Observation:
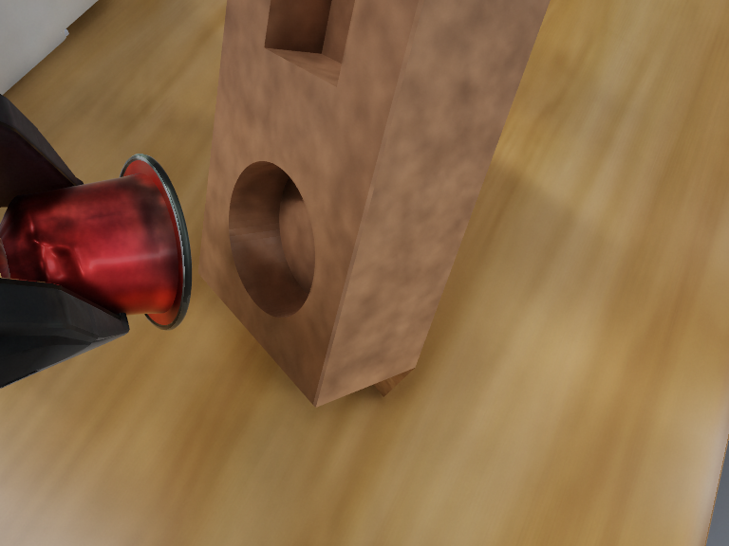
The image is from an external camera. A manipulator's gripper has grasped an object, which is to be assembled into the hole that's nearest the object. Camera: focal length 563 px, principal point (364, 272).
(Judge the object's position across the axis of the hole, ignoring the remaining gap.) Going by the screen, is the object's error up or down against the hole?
The error is up on the screen.
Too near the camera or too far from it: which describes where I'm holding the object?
Too near the camera.
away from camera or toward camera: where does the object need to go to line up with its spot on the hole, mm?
away from camera, 2.7 mm
